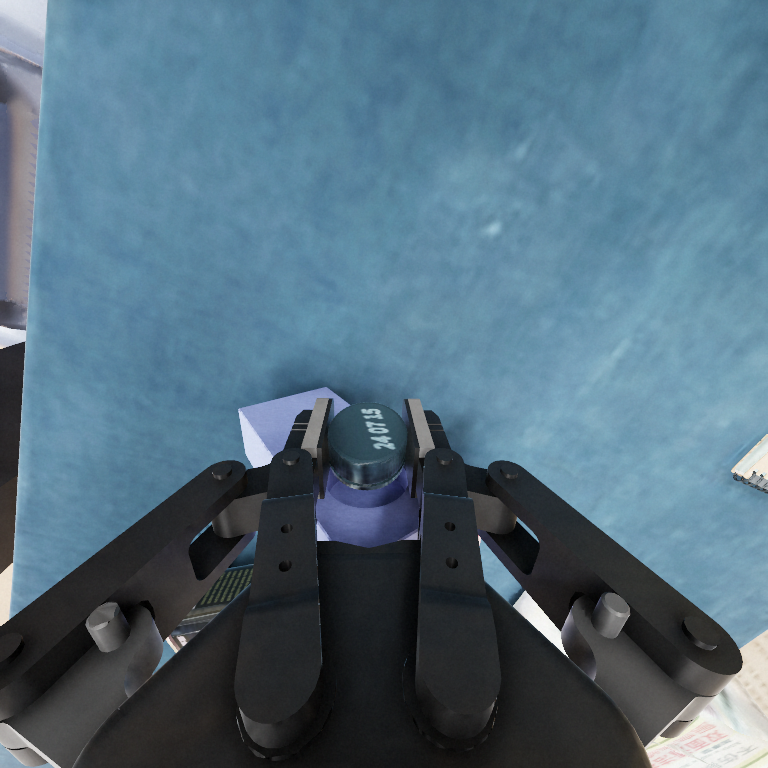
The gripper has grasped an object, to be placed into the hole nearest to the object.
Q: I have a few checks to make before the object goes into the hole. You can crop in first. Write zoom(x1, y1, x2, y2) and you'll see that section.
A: zoom(290, 390, 440, 540)
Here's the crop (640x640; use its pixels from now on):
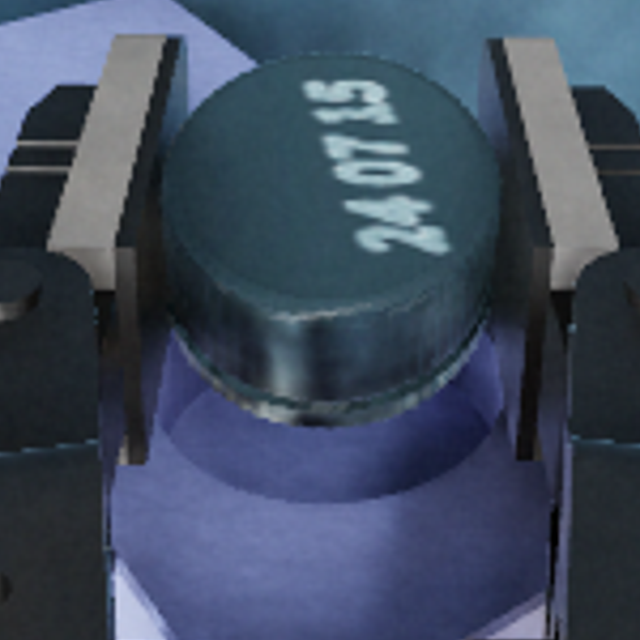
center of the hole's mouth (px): [330, 375]
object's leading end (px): [330, 280]
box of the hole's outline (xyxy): [153, 273, 504, 503]
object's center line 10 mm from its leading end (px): [333, 220]
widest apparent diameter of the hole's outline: 351 px
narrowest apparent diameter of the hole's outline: 230 px
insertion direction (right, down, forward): [-0.03, 0.91, 0.41]
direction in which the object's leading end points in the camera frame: [-0.06, 0.70, 0.71]
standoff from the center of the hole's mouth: 10.1 mm
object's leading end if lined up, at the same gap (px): [331, 291]
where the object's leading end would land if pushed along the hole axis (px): [329, 364]
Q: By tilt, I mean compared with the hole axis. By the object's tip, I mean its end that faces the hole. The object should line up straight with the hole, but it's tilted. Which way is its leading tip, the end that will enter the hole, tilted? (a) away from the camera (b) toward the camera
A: a
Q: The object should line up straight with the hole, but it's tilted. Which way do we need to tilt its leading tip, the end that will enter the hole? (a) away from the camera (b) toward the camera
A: b
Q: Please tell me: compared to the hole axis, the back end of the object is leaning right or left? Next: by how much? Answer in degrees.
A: 1° right
